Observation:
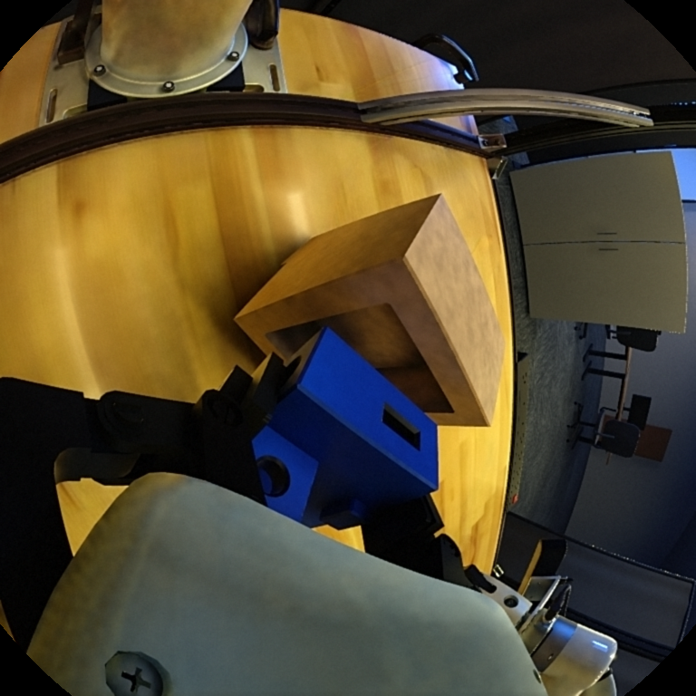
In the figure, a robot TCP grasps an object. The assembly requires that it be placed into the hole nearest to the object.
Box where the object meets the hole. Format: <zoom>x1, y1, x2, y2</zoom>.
<zoom>180, 170, 570, 560</zoom>
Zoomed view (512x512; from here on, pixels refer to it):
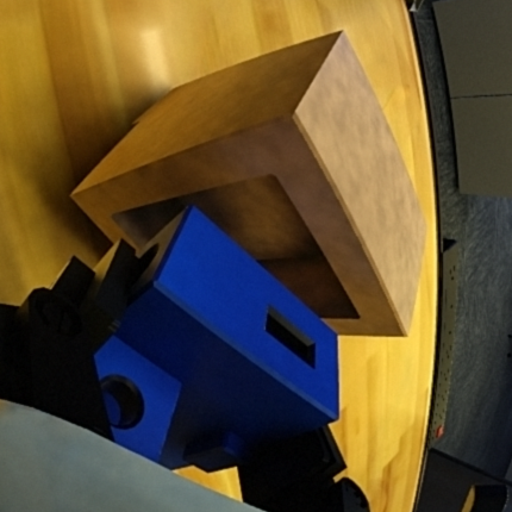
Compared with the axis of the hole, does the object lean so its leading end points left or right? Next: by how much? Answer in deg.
Left, 8°
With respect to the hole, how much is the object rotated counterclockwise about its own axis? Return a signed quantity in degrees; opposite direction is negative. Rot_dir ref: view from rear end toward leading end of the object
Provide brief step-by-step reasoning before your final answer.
Across its leading end, its midline runs from (113, 274) to (251, 378)
Matched to the hole, that would run from (130, 263) to (232, 384)
So it's rolled about 16° counterclockwise
Final answer: 16
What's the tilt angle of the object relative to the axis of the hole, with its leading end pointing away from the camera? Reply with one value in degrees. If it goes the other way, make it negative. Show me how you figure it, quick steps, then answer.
If it were straight, the object would be seen about 71° from end-on
It's seen about 50° from end-on
Its rear end leans 71 - 50 = 21° towards the camera, so its leading end points away from the camera
Final answer: 21
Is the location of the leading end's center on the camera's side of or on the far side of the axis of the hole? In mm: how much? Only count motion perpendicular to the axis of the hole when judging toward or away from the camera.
Far side, 0.8 mm
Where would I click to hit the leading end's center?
(186, 331)
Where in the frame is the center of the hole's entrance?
(226, 264)
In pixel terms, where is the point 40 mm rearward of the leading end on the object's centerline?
(152, 434)
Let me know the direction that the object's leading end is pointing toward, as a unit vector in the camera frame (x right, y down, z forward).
[0.18, -0.54, 0.82]
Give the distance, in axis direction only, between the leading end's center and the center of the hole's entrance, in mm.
29.7 mm
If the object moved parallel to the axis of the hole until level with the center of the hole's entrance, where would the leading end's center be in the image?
(224, 264)
